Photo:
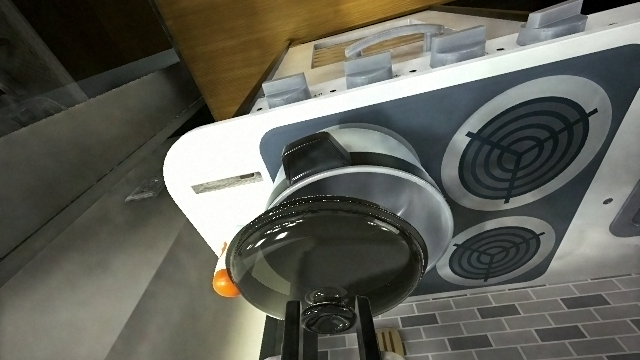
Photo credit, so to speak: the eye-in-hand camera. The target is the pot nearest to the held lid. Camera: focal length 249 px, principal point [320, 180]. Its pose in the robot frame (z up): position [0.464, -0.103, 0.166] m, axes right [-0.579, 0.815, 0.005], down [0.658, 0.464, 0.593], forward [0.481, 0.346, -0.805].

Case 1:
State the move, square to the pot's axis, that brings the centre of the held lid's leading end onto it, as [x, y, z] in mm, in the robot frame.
[-12.8, 14.1, 0.0]
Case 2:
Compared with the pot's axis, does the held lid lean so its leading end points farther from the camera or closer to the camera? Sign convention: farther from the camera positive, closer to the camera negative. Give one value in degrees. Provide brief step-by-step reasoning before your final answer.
If it were straight, the held lid would be seen about 54° from end-on
It's seen about 56° from end-on
Its back end leans 56 - 54 = 2° farther from the camera, so its leading end points closer to the camera
Answer: -2
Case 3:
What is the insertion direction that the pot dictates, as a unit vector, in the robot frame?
[0.00, 0.00, -1.00]
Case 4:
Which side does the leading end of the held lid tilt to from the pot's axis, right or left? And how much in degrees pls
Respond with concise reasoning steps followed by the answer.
Leading end at [326, 259]
30 mm back along its center line: [328, 307]
If it were straight, that would be at [327, 306]
The difference has a component of 0.3 px right
At about 1.85 px/mm, that's 0.3 / 1.85 = 0.2 mm
Its back end leans asin(0.2 / 30) = 0° that way
Answer: 0°
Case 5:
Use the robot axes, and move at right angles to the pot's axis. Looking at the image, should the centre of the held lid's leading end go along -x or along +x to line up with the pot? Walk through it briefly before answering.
Move right ≈ 19.1 mm, along [-0.66, 0.75, 0.00]
Move farther from the camera ≈ -0.3 mm, along [0.75, 0.66, 0.00]
x: 19.1 × -0.66 + -0.3 × 0.75 = -12.8 mm
Answer: -x
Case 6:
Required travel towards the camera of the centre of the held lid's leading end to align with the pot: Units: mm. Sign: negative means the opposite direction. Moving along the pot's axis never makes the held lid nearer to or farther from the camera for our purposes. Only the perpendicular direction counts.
0.3
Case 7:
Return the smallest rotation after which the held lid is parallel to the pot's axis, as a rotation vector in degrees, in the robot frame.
[2, -2, 0]
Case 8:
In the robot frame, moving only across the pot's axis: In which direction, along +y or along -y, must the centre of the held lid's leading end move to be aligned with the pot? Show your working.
Move right ≈ 19.1 mm, along [-0.66, 0.75, 0.00]
Move farther from the camera ≈ -0.3 mm, along [0.75, 0.66, 0.00]
y: 19.1 × 0.75 + -0.3 × 0.66 = 14.1 mm
Answer: +y
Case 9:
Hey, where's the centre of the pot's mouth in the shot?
[354, 246]
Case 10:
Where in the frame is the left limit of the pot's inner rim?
[265, 253]
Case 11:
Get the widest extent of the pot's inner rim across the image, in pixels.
186 px
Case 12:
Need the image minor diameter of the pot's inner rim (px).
121 px
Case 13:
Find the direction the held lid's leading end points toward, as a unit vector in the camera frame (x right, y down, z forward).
[-0.01, -0.62, 0.78]
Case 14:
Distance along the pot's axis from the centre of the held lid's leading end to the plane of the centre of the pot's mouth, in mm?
7.7 mm
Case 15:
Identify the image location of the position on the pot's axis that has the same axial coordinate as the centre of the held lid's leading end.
[356, 256]
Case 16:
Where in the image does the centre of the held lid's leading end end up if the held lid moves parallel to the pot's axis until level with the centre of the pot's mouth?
[325, 249]
